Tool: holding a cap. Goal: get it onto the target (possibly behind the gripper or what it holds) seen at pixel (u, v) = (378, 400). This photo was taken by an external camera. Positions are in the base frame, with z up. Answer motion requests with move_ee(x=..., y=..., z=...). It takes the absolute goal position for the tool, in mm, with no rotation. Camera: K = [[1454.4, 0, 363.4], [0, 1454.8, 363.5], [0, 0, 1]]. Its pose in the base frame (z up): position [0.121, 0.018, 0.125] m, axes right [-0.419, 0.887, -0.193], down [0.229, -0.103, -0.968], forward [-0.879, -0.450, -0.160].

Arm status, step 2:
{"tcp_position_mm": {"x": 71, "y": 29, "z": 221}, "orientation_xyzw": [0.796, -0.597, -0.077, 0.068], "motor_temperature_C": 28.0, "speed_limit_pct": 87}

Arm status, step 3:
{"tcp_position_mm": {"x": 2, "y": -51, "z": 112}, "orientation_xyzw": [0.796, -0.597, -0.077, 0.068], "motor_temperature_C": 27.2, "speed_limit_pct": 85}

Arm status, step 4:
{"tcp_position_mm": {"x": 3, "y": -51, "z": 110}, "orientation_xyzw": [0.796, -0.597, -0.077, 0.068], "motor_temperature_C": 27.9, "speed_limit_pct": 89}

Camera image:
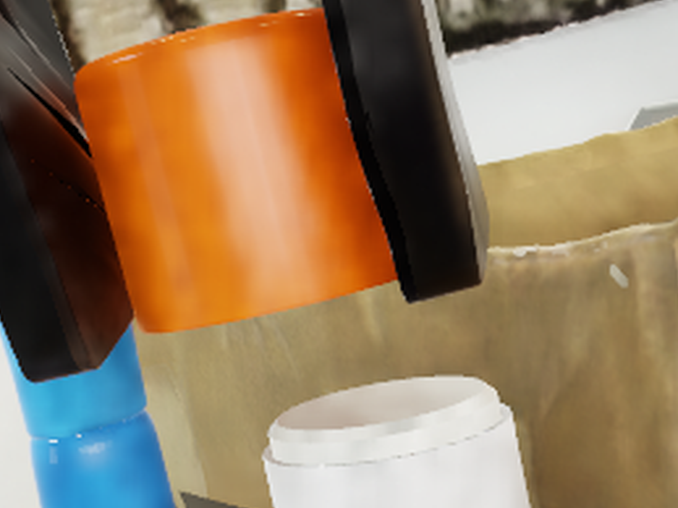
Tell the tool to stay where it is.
move_ee(x=3, y=-51, z=110)
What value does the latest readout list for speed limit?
89%
